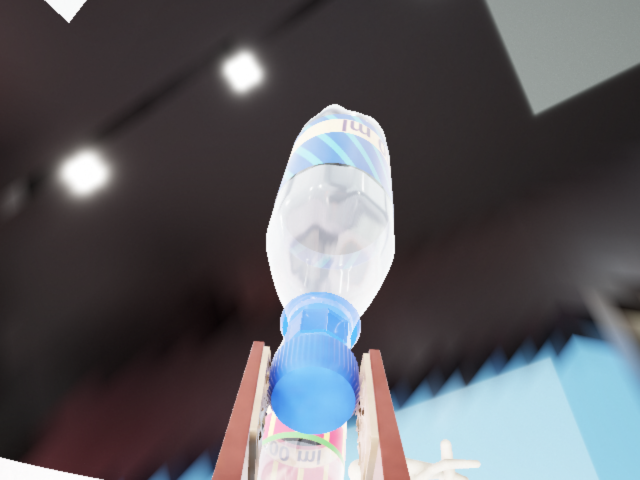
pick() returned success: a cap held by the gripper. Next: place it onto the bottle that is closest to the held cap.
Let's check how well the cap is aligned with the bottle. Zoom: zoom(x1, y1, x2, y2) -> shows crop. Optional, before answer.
zoom(230, 280, 400, 450)
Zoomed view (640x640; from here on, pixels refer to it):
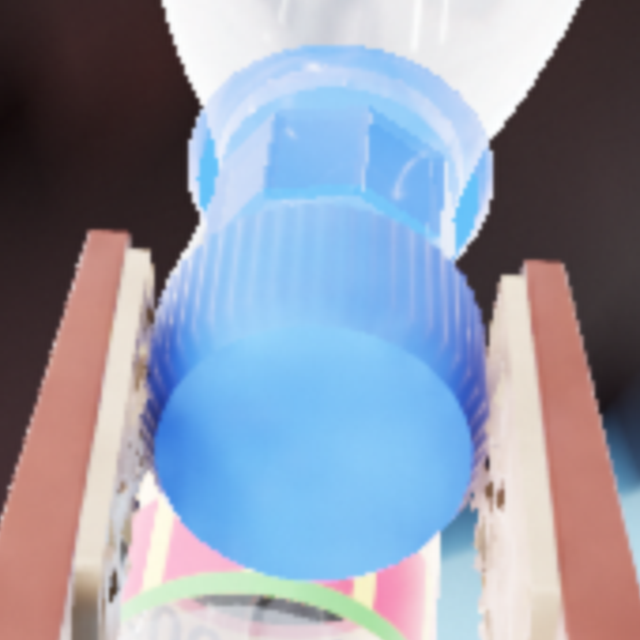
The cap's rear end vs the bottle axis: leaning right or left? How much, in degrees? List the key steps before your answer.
Leading end at [318, 343]
10 mm back along its center line: [315, 412]
If it were straight, that would be at [308, 422]
The difference has a component of 5.5 px right
At about 11.4 px/mm, that's 5.5 / 11.4 = 0.5 mm
Its rear end leans asin(0.5 / 10) = 3° that way, so its leading end points left
Answer: 3 deg right
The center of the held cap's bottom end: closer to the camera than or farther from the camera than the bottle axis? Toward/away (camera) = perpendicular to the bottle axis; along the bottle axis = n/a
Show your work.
Leading end at [318, 343], bottle at [327, 280]
Gap along the axis ≈ 12.0 mm
Pushed straight on, it lands at [328, 256]
Its miss has a component of 23.9 px closer to the camera
Scale that way ≈ 7.9 px/mm
Offset = 23.9 / 7.9 = 3.0 mm
Answer: Closer
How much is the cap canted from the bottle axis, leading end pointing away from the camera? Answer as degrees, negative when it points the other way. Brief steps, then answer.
If it were straight, the cap would be seen about 43° from end-on
It's seen about 36° from end-on
Its rear end leans 43 - 36 = 7° closer to the camera, so its leading end points farther from the camera
Answer: 7
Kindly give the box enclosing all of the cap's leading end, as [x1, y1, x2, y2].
[154, 203, 483, 474]
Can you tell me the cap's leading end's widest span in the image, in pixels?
330
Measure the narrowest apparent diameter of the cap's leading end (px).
271
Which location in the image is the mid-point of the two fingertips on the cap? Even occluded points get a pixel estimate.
[317, 359]
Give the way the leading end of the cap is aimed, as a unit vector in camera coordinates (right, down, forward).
[0.02, -0.40, 0.92]
